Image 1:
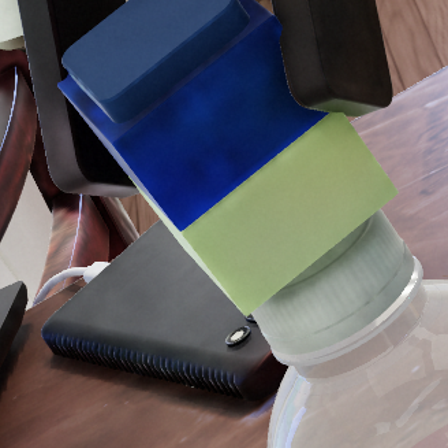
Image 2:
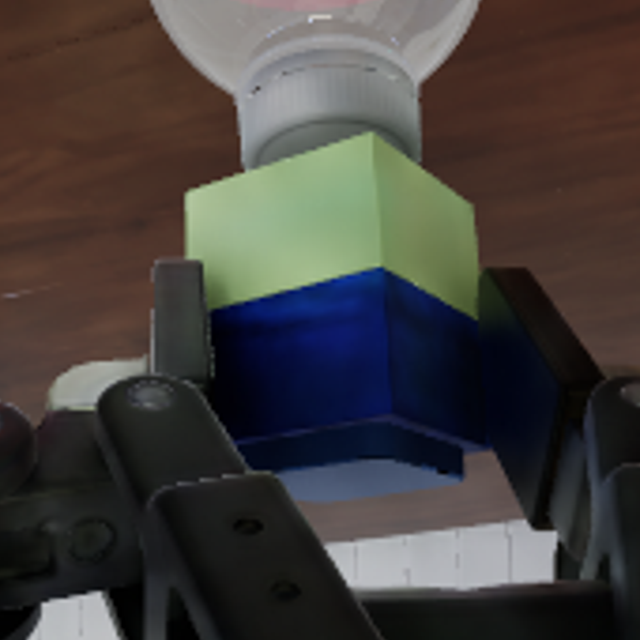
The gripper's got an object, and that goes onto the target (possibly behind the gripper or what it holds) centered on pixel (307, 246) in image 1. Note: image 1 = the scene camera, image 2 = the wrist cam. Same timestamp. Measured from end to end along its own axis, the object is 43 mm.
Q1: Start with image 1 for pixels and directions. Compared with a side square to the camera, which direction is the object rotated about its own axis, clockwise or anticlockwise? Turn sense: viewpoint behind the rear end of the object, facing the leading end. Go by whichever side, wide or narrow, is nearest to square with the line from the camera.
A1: Anticlockwise
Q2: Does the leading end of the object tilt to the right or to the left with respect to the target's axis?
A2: Right
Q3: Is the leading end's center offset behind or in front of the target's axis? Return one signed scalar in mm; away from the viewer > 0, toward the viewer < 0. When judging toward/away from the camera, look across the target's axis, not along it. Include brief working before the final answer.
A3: Image 1: leading end at (289, 221), target at (307, 246)
Image 2: leading end at (333, 197), target at (332, 165)
Let g be the gap along the axis, d the offset away from image 1's camera, and s the offset to the right in image 1
s ≈ -0.3 mm
In image 1 it looks 5.1 mm out along the axis: 0.92 g + 0.38 d = 5.1
In image 2 it looks 4.9 mm out along the axis: 0.84 g - 0.5 d - 0.22 s = 4.9
Solving: g = 5.6 mm, d = -0.2 mm
Answer: -0.2
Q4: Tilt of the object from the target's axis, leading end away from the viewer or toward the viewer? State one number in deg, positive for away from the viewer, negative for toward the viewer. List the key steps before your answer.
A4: If it were straight, the object would be seen about 68° from end-on
It's seen about 61° from end-on
Its rear end leans 68 - 61 = 7° toward the viewer, so its leading end points away from the viewer
Answer: 7
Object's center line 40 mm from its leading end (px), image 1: (156, 42)
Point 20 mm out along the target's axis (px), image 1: (245, 151)
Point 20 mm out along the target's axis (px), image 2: (339, 281)
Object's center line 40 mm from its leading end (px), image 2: (346, 461)
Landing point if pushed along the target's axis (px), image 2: (331, 166)
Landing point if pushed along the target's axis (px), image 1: (305, 248)
